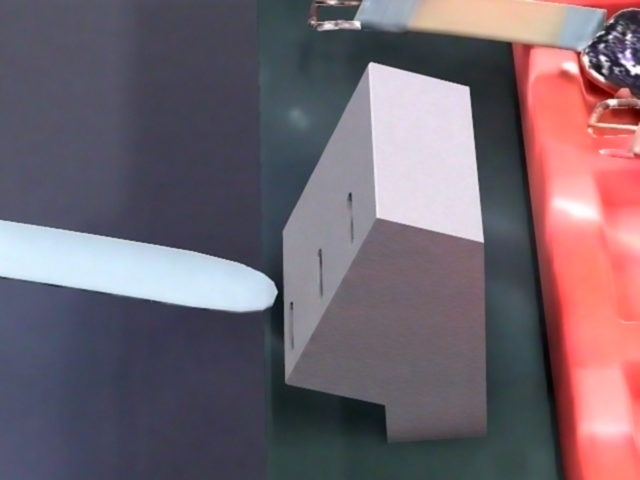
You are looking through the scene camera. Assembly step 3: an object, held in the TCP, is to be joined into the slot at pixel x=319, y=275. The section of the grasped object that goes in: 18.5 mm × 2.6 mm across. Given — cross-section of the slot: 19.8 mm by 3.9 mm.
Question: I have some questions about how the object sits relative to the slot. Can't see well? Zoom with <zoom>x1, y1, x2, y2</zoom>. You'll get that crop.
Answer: <zoom>20, 150, 350, 480</zoom>
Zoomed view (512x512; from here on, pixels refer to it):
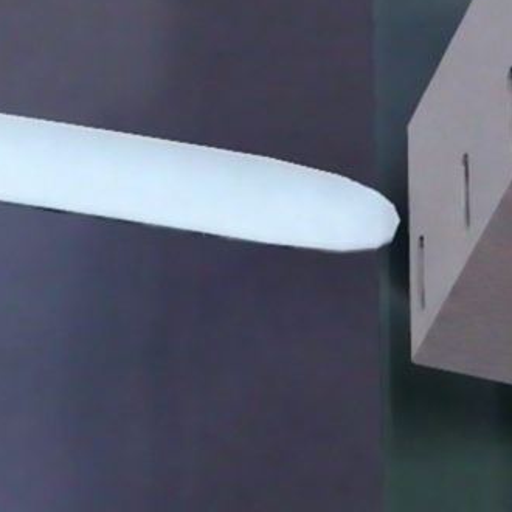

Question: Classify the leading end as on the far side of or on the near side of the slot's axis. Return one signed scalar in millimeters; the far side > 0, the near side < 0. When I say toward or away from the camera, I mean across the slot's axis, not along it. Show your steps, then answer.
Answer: Leading end at (397, 224), slot at (465, 195)
Gap along the axis ≈ 13.0 mm
Pushed straight in, it lands at (466, 239)
Its miss has a component of 10.9 px to the near side
Scale that way ≈ 1.5 px/mm
Offset = 10.9 / 1.5 = 7.3 mm
=> -7.3

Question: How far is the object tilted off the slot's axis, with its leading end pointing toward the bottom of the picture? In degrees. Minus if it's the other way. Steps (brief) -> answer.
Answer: Leading end at (397, 224)
50 mm back along its center line: (123, 178)
If it were straight, that would be at (128, 164)
The difference has a component of 15.2 px toward the bottom of the picture
At about 5.71 px/mm, that's 15.2 / 5.71 = 2.7 mm
Its back end leans asin(2.7 / 50) = 3° that way, so its leading end points toward the top of the picture
=> -3

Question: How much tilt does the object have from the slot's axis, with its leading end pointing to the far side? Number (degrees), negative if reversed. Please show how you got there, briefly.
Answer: Leading end at (397, 224)
50 mm back along its center line: (123, 178)
If it were straight, that would be at (128, 164)
The difference has a component of 2.5 px to the far side
At about 1.03 px/mm, that's 2.5 / 1.03 = 2.4 mm
Its back end leans asin(2.4 / 50) = 3° that way, so its leading end points to the near side
=> -3

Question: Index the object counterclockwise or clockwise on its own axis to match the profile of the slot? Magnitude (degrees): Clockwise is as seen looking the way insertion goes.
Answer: clockwise, 1 degree

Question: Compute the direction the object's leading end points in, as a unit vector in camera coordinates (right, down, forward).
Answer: [0.96, 0.17, 0.22]

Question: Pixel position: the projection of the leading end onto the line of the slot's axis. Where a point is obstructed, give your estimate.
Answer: (397, 180)
